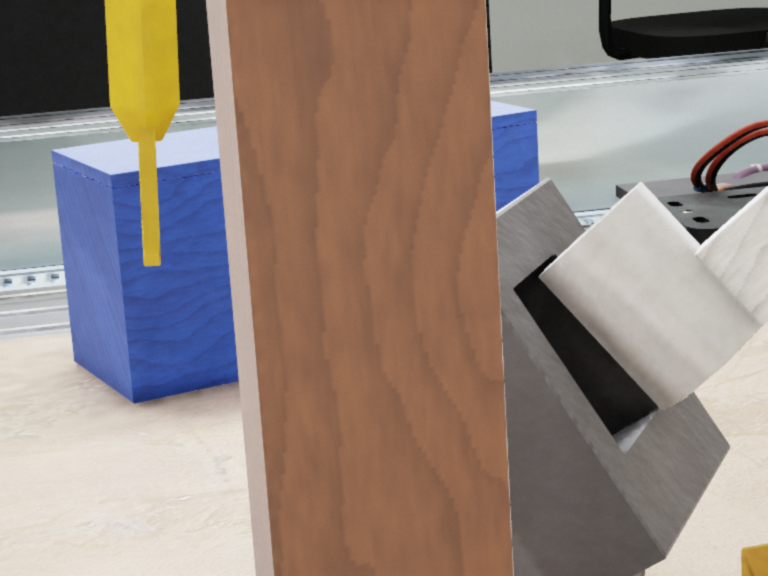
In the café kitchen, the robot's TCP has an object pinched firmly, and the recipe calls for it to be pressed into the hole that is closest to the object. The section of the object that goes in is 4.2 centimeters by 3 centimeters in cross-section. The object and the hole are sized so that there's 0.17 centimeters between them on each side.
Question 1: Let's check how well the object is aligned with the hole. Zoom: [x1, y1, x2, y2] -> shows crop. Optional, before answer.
[348, 156, 768, 576]
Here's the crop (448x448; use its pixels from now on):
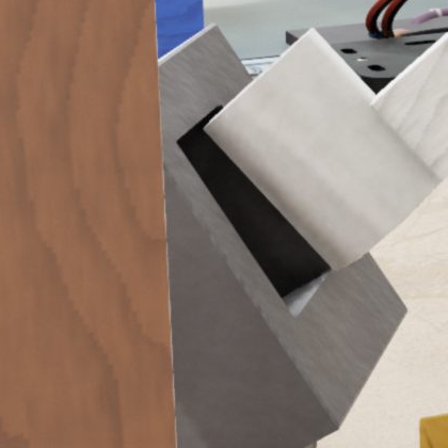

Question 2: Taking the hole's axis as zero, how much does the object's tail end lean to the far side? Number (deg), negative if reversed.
5

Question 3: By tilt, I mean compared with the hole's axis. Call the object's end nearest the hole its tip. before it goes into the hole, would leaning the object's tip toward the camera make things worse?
yes

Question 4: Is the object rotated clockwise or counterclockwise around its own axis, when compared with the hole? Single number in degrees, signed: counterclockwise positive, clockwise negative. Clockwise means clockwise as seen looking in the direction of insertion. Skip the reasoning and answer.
1
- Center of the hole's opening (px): (256, 207)
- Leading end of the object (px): (273, 193)
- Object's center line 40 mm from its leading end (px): (410, 72)
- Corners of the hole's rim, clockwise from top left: (175, 141), (220, 103), (331, 269), (295, 319)
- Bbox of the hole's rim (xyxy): [175, 103, 331, 319]
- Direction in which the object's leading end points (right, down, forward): [-0.68, 0.65, 0.35]
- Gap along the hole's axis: 0.52 cm
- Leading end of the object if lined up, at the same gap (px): (275, 196)
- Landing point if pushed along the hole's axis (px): (254, 205)
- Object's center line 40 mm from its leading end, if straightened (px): (426, 100)
